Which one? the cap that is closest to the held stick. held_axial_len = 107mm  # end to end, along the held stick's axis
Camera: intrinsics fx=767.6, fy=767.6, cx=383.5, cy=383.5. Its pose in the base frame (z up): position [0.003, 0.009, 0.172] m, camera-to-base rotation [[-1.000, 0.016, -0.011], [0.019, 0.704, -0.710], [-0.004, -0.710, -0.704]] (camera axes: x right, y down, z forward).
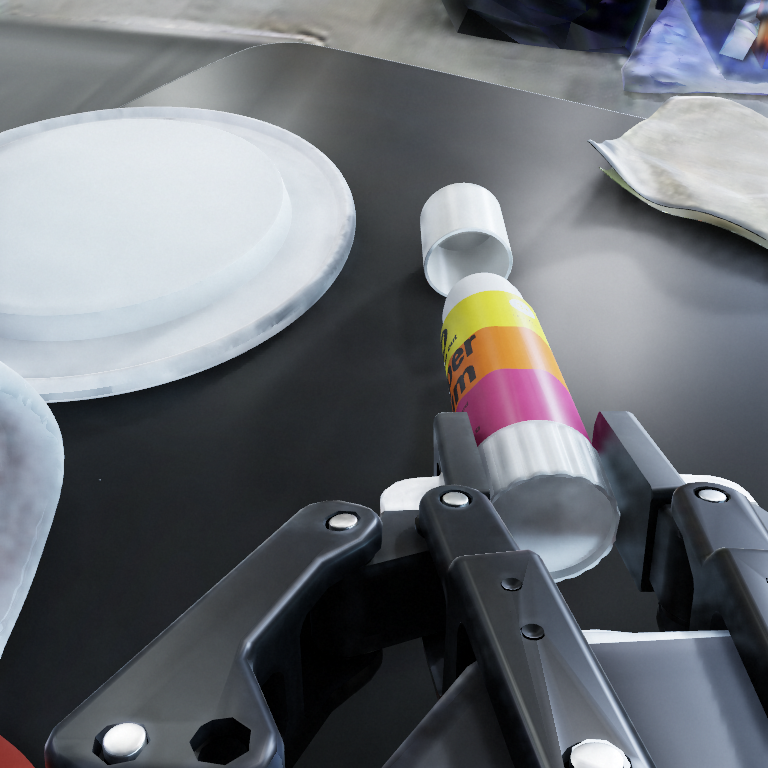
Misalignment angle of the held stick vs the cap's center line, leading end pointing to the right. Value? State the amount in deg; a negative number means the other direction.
-3
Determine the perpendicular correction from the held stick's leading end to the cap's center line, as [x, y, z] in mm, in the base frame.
[2.0, 0.0, -0.5]
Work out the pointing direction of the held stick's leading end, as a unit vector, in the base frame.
[0.00, -0.97, -0.25]
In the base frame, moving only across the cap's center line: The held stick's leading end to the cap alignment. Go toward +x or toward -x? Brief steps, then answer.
Move to the right ≈ -2.0 mm, along [-0.98, 0.00, 0.21]
Move away from the viewer ≈ 0.1 mm, along [-0.21, 0.00, -0.98]
x: -2.0 × -0.98 + 0.1 × -0.21 = 1.9 mm
Final answer: +x
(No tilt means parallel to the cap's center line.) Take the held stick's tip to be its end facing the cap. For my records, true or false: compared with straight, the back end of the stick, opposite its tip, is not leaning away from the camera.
True
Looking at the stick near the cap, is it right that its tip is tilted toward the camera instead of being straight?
No
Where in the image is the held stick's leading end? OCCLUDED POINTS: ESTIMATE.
(481, 306)
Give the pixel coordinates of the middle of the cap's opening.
(468, 265)
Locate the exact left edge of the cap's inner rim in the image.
(427, 273)
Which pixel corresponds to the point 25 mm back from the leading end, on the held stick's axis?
(492, 342)
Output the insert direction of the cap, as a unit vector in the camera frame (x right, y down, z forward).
[-0.02, -0.71, 0.71]
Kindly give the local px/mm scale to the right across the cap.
3.0
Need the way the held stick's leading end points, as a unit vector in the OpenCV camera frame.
[-0.01, -0.51, 0.86]
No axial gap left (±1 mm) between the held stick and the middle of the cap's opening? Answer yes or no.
No
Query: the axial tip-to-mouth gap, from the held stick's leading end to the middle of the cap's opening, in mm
22.8 mm
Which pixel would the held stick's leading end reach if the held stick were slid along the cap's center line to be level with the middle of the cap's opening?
(474, 264)
